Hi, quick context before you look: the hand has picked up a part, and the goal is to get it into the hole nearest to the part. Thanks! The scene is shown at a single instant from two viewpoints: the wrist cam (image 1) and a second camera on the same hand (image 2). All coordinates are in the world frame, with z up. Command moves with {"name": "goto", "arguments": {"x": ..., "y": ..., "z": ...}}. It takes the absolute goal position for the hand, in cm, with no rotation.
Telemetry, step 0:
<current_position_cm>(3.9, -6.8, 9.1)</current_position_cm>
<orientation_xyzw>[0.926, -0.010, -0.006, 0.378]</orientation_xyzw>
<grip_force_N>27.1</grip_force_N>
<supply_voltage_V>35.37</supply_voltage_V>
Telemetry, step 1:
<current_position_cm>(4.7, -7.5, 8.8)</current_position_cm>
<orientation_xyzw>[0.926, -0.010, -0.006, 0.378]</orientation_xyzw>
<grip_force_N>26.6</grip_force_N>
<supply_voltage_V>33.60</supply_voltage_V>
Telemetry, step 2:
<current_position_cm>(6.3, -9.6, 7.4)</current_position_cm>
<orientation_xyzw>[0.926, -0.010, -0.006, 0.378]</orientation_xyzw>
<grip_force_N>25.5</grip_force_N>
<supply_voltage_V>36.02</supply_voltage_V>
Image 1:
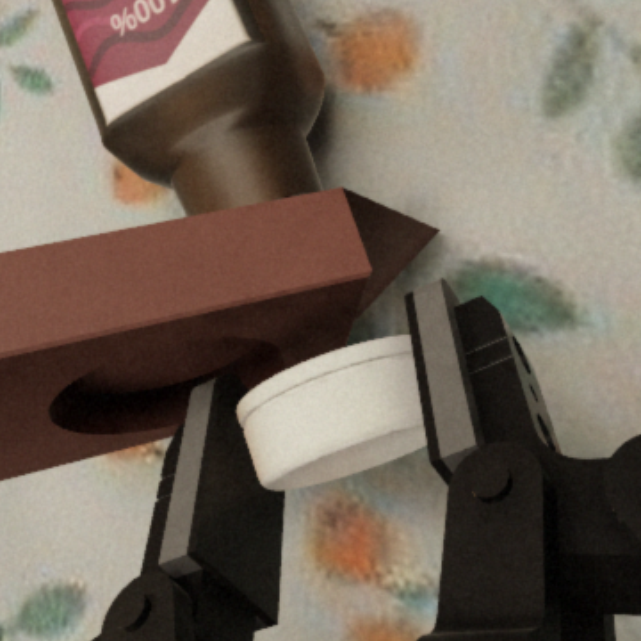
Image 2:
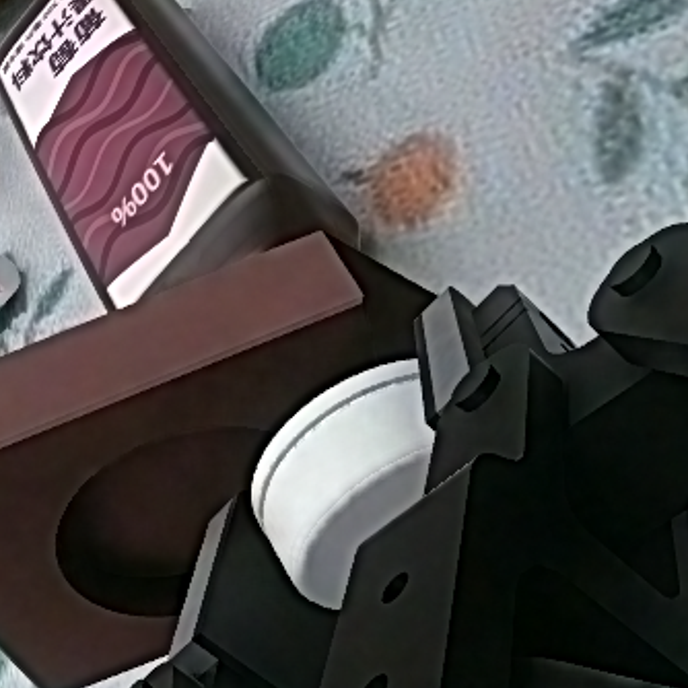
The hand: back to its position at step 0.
{"name": "goto", "arguments": {"x": 3.9, "y": -6.8, "z": 9.1}}
